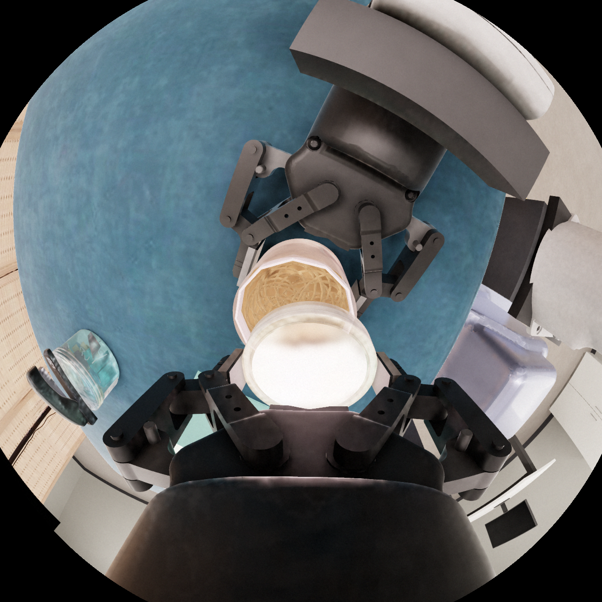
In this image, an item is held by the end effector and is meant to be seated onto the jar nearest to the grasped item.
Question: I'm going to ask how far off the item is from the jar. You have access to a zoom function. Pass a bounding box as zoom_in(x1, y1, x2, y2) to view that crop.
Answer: zoom_in(200, 110, 500, 410)
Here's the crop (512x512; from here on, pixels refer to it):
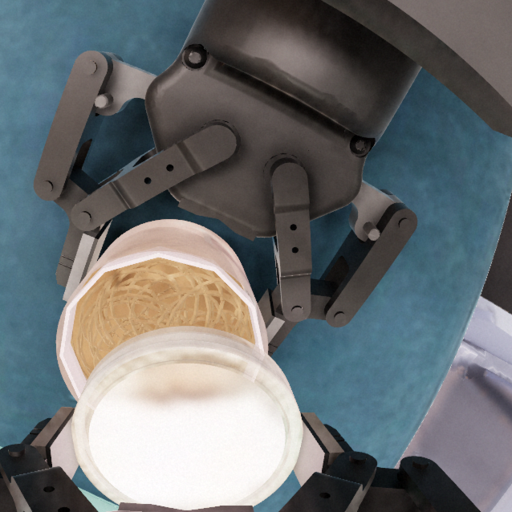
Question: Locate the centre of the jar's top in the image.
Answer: [157, 356]
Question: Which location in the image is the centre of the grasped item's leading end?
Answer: [187, 425]
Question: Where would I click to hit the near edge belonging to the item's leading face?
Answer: [191, 325]
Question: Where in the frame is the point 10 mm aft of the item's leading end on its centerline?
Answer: [186, 442]
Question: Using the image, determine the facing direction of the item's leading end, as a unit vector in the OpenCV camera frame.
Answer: [0.04, -0.40, 0.92]
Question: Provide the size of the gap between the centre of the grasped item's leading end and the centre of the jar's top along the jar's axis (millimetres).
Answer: 6
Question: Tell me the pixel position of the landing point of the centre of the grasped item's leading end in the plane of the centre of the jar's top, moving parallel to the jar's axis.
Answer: [186, 416]
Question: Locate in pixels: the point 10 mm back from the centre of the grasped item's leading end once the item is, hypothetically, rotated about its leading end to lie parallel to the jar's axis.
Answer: [187, 442]
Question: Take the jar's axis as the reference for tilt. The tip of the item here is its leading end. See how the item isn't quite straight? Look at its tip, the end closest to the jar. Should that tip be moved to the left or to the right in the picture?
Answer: Left
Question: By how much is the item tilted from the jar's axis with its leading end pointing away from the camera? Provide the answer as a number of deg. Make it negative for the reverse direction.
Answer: -0.2
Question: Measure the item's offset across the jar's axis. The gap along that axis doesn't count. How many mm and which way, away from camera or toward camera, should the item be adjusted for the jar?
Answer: 27 mm toward the camera.
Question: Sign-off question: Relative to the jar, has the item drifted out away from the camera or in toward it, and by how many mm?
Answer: Out away from the camera, 27 mm
